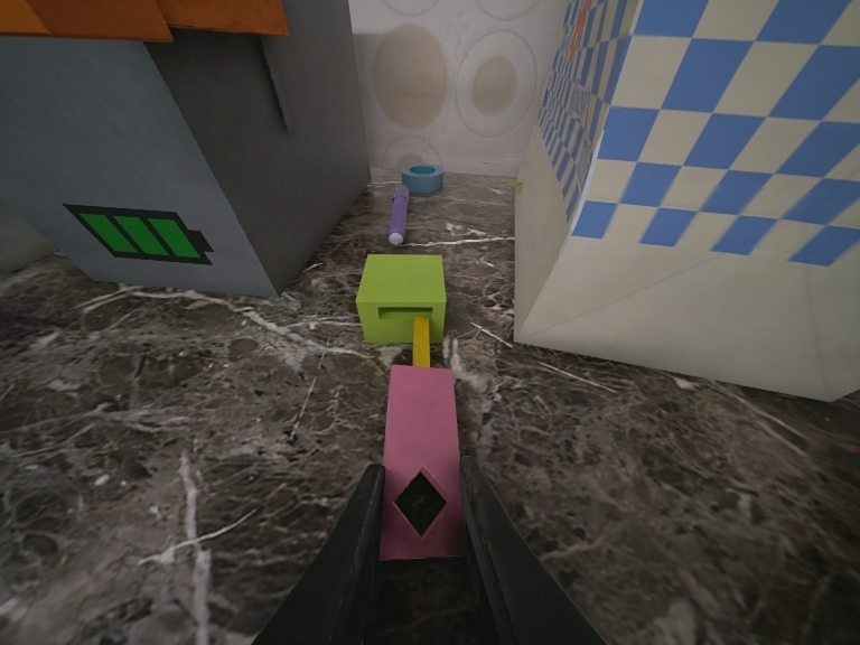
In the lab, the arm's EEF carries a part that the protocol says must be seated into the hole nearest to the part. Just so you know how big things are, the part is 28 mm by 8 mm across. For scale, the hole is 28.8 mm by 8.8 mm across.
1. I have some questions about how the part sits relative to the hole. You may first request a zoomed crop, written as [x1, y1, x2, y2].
[240, 270, 550, 580]
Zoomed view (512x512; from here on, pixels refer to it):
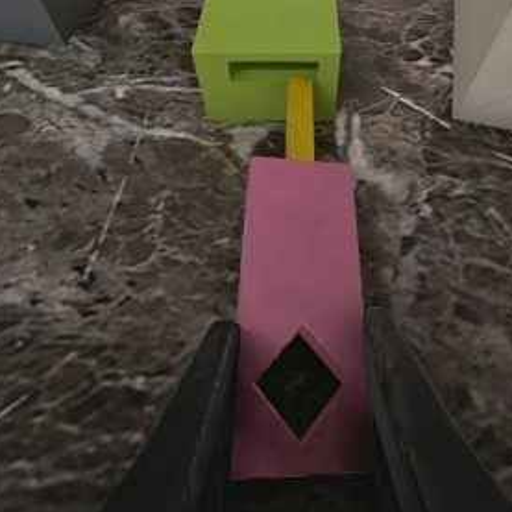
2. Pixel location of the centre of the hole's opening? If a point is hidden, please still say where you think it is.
(274, 71)
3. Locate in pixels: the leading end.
(299, 79)
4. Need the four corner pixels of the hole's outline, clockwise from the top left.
(227, 61), (319, 61), (318, 81), (230, 81)
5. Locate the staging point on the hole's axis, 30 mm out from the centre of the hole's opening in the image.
(269, 148)
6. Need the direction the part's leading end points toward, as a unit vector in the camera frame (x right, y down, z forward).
[-0.02, -0.80, 0.61]
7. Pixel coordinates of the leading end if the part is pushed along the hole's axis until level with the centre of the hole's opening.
(299, 77)
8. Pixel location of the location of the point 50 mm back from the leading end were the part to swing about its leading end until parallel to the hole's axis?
(299, 225)
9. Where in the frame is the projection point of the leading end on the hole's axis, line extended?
(274, 73)
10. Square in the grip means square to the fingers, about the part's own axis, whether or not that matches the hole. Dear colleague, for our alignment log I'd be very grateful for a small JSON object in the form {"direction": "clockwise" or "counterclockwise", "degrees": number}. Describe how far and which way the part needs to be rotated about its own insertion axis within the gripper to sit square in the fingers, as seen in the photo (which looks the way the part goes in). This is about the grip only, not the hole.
{"direction": "counterclockwise", "degrees": 12}
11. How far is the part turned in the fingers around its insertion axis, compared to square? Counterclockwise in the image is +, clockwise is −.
-12°
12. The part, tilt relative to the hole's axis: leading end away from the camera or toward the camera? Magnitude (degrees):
toward, 6°
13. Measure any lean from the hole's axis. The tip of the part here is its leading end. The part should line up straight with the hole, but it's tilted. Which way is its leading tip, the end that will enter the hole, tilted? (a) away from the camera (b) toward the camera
b
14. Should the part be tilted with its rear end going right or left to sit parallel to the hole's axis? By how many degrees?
0°
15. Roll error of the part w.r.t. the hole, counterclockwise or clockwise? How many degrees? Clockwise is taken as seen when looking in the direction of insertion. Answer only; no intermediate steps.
clockwise, 11°
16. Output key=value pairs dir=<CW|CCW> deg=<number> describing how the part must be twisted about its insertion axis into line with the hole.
dir=CCW deg=11
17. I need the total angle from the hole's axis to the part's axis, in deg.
6°
